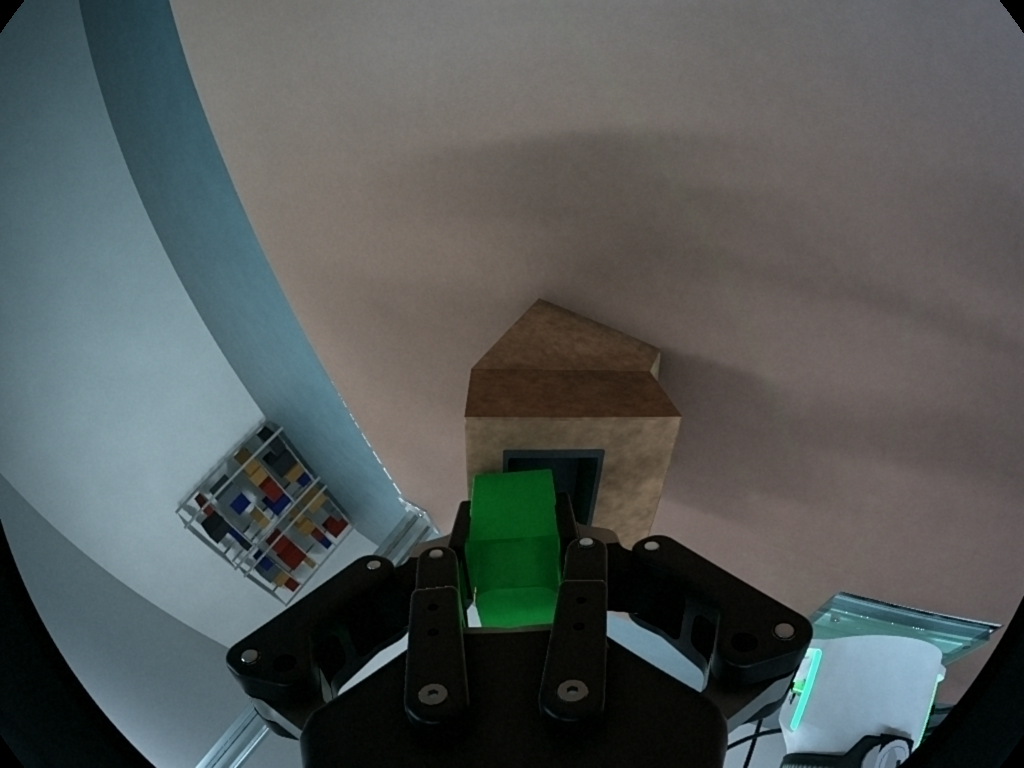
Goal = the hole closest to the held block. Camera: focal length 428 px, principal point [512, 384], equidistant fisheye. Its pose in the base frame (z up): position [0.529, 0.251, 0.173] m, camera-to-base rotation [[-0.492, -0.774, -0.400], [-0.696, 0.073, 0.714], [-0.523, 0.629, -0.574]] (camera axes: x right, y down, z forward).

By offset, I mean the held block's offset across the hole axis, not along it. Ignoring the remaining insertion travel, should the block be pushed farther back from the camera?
No.
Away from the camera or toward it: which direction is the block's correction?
Toward the camera.
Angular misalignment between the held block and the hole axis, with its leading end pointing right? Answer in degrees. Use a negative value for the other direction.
0.7
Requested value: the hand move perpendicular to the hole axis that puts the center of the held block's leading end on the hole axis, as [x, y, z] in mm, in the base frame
[-4.0, -10.0, -8.0]
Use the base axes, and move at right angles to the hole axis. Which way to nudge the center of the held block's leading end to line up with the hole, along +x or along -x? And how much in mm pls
-x, 4.0 mm
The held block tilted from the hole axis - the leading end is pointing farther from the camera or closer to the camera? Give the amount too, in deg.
Farther, 0.9 degrees
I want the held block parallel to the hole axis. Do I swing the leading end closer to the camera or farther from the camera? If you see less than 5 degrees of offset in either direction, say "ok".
ok
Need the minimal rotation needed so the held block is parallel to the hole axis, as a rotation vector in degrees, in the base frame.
[0, -1, -1]
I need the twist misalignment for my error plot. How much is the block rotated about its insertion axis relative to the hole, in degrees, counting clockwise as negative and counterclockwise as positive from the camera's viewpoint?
6.4°
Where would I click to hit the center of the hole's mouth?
[548, 518]
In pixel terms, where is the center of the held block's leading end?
[518, 526]
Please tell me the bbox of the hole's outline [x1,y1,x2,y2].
[505, 457, 598, 567]
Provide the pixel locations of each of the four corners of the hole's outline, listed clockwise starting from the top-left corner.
[508, 457], [598, 457], [579, 565], [505, 567]
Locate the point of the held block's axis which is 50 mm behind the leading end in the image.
[521, 620]
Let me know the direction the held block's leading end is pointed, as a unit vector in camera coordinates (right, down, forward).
[-0.01, -0.43, 0.90]
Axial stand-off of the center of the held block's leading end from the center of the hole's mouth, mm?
1.7 mm
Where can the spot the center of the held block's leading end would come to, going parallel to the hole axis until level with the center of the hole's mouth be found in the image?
[518, 524]
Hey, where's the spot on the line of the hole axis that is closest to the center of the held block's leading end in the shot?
[548, 521]
